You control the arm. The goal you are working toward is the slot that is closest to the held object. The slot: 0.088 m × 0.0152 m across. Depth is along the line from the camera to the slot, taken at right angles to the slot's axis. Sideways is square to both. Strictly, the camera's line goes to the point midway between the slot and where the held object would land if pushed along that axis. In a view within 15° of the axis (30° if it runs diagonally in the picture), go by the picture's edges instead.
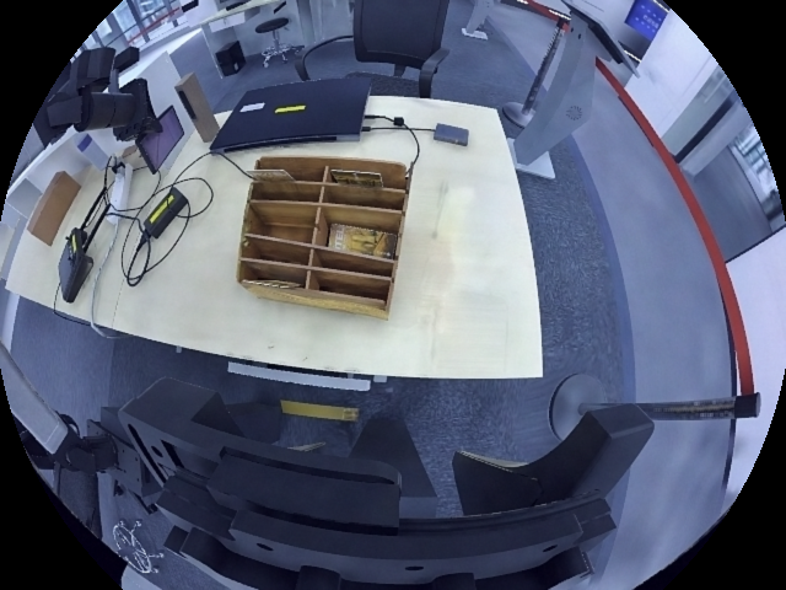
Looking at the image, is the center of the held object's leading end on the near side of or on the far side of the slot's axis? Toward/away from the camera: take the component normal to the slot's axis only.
Far side
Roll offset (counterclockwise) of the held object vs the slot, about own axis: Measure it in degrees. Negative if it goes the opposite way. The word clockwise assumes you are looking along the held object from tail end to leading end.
2
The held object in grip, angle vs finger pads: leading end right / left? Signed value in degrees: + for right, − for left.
0
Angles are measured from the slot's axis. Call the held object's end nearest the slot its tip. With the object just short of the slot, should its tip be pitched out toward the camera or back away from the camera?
Out toward the camera
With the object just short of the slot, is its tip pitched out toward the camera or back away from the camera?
Back away from the camera
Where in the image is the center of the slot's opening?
[187, 105]
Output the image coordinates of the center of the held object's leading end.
[177, 119]
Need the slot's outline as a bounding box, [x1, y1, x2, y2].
[178, 90, 196, 119]
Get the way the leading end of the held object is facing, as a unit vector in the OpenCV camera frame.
[-0.18, -0.86, 0.48]
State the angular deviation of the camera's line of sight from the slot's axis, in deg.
47°
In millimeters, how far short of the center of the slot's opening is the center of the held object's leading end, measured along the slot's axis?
Unclear at this size: roughly 20 to 93 mm. A closer look would settle it.
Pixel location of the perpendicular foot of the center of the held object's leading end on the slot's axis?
[180, 115]
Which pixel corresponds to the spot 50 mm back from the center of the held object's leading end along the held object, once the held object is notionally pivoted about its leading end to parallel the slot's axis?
[166, 134]
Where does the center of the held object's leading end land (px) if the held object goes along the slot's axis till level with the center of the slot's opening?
[185, 109]
